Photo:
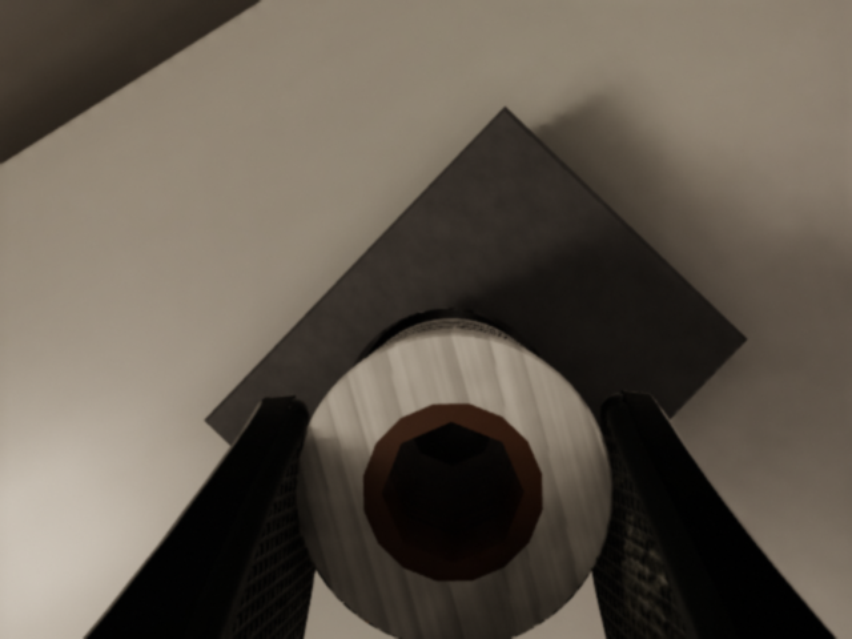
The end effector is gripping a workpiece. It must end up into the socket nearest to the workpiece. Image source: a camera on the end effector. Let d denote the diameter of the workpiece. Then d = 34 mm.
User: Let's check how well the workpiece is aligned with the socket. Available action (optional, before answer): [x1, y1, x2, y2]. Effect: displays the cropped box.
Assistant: [200, 210, 590, 600]
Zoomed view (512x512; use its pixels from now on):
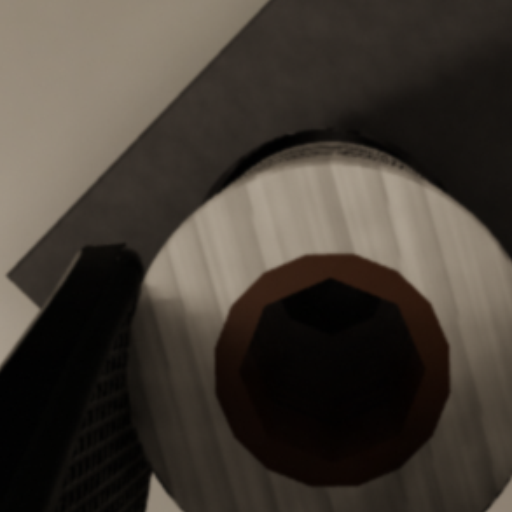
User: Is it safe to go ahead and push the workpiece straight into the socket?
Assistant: Yes. It's lined up and straight, so push it straight in.
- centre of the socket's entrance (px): (327, 272)
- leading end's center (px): (330, 275)
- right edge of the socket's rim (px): (472, 272)
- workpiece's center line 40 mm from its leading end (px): (331, 352)
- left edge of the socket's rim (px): (183, 272)
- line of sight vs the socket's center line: 7.9°
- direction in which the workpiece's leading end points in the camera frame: [0.03, -0.03, 1.00]
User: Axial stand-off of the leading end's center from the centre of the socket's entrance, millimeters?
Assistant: Can't tell exactly when looking along the axis: roughly 0 to 11 mm. A look from the side would help.
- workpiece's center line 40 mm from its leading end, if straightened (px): (343, 340)
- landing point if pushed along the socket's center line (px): (329, 268)
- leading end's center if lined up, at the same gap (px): (329, 279)
